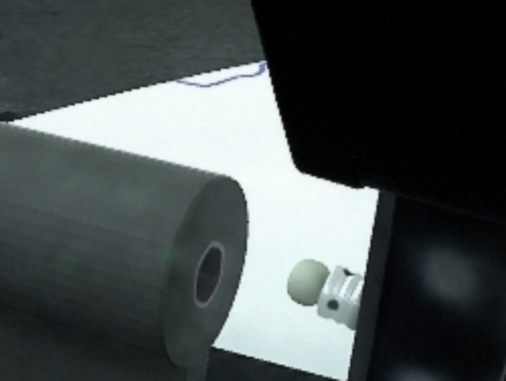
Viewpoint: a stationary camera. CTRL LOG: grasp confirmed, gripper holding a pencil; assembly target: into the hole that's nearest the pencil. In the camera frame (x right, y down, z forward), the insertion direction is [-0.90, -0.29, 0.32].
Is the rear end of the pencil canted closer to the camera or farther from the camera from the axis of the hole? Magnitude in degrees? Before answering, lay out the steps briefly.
If it were straight, the pencil would be seen about 74° from end-on
It's seen about 77° from end-on
Its rear end leans 77 - 74 = 3° farther from the camera, so its leading end points closer to the camera
Final answer: Farther, 3°

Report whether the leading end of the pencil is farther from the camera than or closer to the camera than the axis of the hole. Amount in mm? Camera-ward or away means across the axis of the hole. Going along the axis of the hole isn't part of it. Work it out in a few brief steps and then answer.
Leading end at (289, 274), hole at (209, 274)
Gap along the axis ≈ 11.6 mm
Pushed straight in, it lands at (210, 253)
Its miss has a component of 4.7 px closer to the camera
Scale that way ≈ 2.68 px/mm
Offset = 4.7 / 2.68 = 1.8 mm
Final answer: Closer, 1.8 mm
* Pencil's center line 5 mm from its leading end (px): (323, 288)
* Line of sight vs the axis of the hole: 69°
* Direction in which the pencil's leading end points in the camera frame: [-0.88, -0.39, 0.25]
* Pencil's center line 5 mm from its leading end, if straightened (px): (324, 284)
